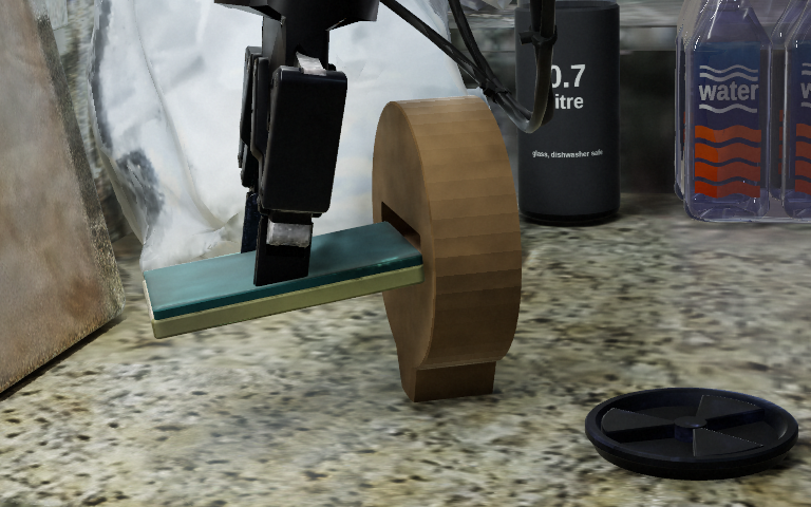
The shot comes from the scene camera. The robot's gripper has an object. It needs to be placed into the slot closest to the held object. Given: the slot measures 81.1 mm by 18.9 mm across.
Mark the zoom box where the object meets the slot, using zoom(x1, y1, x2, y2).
zoom(80, 0, 520, 440)
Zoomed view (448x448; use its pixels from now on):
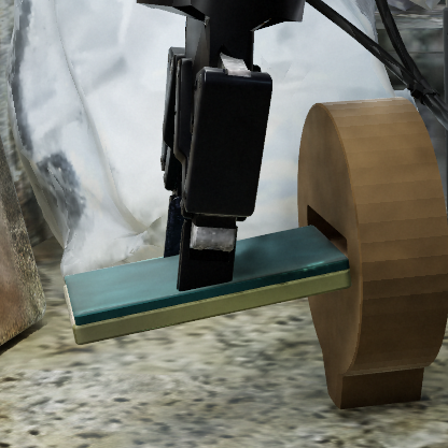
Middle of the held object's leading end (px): [332, 254]
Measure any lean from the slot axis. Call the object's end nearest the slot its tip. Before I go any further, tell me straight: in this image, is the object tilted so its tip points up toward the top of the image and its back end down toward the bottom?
Yes
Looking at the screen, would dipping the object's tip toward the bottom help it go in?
Yes
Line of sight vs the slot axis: 78°
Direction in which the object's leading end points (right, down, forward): [0.96, -0.20, 0.18]
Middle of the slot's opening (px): [326, 240]
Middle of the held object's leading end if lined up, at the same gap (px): [320, 240]
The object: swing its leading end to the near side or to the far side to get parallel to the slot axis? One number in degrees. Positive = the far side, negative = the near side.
2
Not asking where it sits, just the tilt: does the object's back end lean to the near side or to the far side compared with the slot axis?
Far side
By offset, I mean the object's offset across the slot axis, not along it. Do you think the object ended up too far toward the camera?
Yes
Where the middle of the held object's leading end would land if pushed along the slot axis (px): [339, 253]
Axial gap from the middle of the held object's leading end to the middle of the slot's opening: 3.0 mm
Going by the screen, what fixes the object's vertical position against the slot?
Bring it higher
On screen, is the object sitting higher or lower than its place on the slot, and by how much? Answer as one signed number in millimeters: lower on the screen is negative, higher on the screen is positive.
-6.6 mm
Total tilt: 7°
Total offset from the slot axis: 24.6 mm
